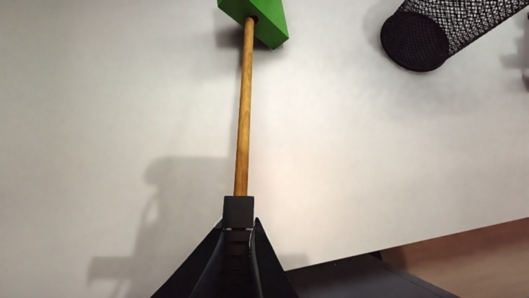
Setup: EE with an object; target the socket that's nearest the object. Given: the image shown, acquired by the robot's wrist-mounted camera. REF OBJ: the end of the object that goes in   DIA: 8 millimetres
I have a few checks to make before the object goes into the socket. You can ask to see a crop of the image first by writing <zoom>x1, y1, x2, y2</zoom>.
<zoom>190, 0, 290, 100</zoom>
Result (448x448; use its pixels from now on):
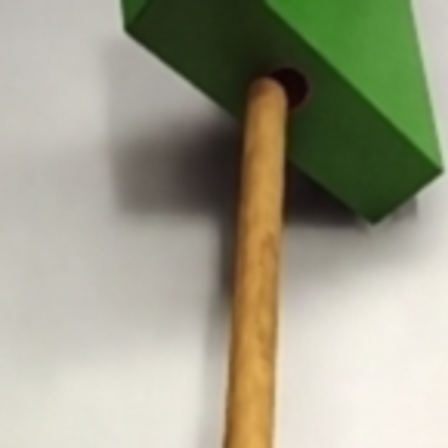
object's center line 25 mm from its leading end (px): (262, 181)
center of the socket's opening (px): (284, 90)
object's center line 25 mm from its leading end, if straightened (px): (282, 199)
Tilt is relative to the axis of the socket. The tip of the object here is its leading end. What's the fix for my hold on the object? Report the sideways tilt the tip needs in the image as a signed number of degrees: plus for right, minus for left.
-7°
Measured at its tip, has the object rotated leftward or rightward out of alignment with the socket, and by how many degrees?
Rightward, 7°
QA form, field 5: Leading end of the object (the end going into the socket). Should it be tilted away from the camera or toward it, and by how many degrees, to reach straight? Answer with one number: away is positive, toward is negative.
-11°
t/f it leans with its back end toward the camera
true
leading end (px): (266, 95)
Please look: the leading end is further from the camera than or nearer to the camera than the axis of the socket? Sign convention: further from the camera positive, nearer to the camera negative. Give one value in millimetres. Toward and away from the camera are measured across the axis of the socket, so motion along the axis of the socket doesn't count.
-1.0
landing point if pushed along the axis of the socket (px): (265, 88)
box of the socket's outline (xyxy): [261, 68, 308, 110]
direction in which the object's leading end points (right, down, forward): [0.00, -0.93, 0.37]
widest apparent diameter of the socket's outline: 47 px
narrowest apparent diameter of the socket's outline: 42 px
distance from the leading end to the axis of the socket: 3.9 mm
